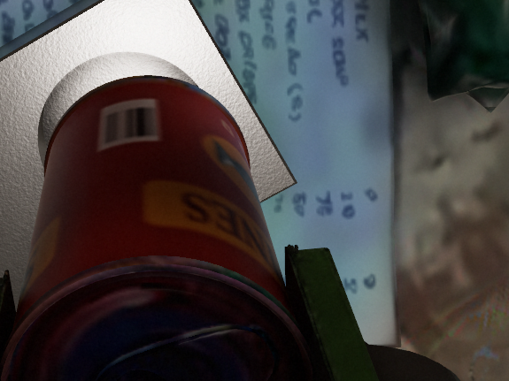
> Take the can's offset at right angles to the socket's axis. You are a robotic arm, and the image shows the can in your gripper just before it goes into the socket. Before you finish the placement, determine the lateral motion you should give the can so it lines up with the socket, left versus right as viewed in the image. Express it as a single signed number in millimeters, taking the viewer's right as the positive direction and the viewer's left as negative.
-6 mm
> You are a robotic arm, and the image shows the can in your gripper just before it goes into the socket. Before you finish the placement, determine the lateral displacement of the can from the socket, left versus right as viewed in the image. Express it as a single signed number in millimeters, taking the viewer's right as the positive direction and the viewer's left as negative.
+6 mm
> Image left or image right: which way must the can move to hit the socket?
Image left
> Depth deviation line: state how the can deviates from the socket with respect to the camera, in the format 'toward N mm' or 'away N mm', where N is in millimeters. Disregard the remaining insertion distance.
toward 3 mm
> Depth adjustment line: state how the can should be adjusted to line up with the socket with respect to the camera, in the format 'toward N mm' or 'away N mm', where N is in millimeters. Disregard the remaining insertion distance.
away 3 mm
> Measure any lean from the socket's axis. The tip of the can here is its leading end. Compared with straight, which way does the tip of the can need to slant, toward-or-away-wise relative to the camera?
Away from the camera
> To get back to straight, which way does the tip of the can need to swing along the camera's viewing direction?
Away from the camera
